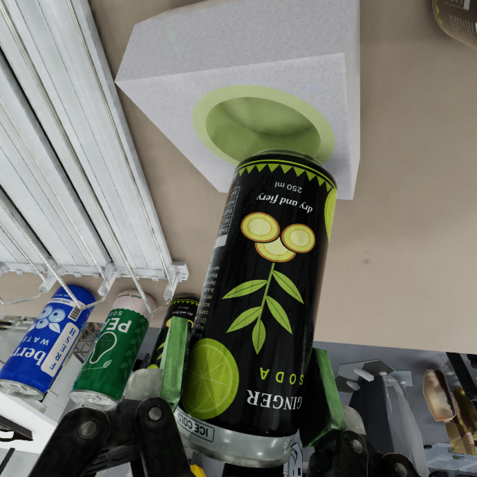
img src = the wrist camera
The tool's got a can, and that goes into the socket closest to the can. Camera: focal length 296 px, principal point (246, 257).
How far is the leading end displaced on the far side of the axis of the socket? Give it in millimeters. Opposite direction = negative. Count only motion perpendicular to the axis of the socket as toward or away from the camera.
+16.7
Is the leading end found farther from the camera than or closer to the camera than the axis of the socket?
Farther
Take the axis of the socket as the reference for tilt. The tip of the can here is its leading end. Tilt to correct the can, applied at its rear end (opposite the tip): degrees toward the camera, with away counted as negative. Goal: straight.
-4°
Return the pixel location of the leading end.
(286, 174)
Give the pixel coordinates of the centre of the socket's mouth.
(262, 140)
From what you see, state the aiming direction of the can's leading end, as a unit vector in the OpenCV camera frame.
[0.22, -0.94, 0.25]
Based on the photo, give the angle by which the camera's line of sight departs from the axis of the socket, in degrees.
58
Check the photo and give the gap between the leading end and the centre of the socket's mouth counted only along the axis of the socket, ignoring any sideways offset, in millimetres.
6.6
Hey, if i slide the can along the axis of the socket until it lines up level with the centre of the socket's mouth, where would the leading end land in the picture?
(288, 163)
